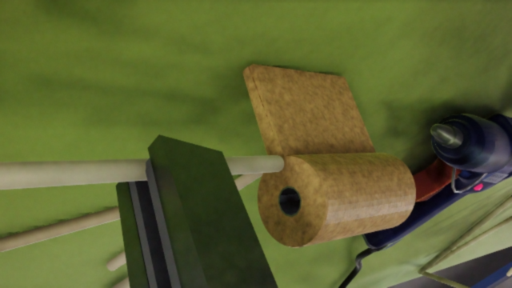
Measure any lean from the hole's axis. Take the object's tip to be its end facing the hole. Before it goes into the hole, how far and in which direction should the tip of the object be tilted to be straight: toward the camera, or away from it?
6° toward the camera

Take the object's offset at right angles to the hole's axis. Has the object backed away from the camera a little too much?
Yes

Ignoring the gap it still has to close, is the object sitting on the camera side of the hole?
No

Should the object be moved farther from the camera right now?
No

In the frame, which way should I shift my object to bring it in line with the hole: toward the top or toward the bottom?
bottom

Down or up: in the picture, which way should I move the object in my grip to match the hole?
down
